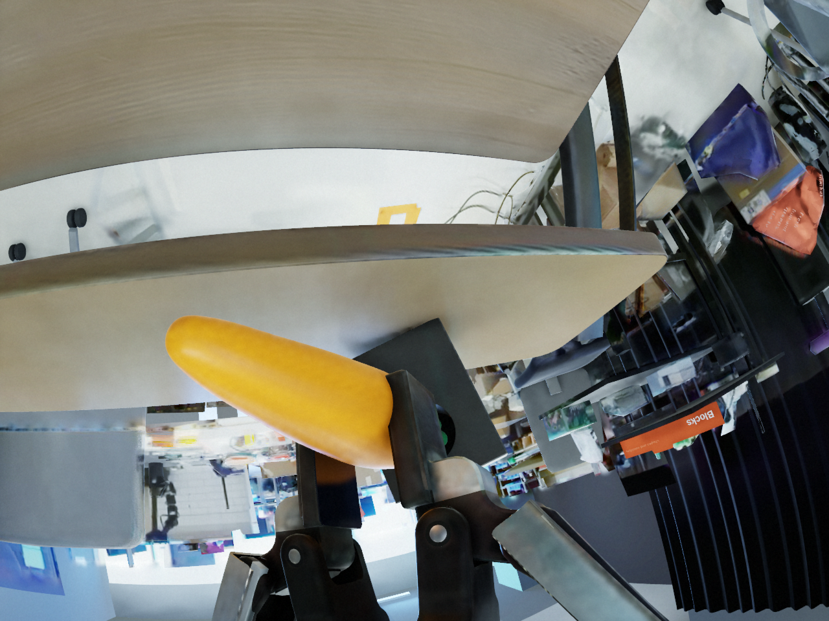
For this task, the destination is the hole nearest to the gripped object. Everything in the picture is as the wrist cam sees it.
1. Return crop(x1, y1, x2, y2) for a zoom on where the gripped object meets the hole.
crop(290, 320, 510, 540)
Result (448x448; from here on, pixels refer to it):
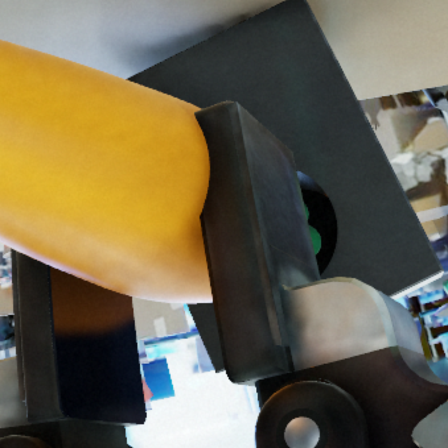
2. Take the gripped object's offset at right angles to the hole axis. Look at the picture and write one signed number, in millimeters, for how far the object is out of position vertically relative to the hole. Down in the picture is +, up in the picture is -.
+2.5 mm
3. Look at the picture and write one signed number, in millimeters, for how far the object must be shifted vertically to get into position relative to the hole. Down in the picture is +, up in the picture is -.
-2.5 mm
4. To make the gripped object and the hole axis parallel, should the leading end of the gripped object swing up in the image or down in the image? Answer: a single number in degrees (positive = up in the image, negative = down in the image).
2.0
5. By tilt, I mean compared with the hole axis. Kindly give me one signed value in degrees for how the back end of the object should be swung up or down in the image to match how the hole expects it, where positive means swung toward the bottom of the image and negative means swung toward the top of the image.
+2.0°
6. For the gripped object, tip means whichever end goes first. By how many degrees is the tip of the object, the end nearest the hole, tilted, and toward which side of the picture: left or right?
7.4° to the right
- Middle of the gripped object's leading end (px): (276, 241)
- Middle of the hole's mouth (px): (269, 231)
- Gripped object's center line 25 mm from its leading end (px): (234, 226)
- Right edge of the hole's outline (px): (337, 229)
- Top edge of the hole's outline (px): (269, 165)
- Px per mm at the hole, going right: 4.5
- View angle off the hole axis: 12.5°
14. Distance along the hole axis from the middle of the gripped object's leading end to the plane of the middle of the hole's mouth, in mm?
Hard to tell when looking along the axis: roughly 0 to 11 mm. A look from the side would help.
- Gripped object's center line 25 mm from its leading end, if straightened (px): (251, 230)
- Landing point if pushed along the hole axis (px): (279, 242)
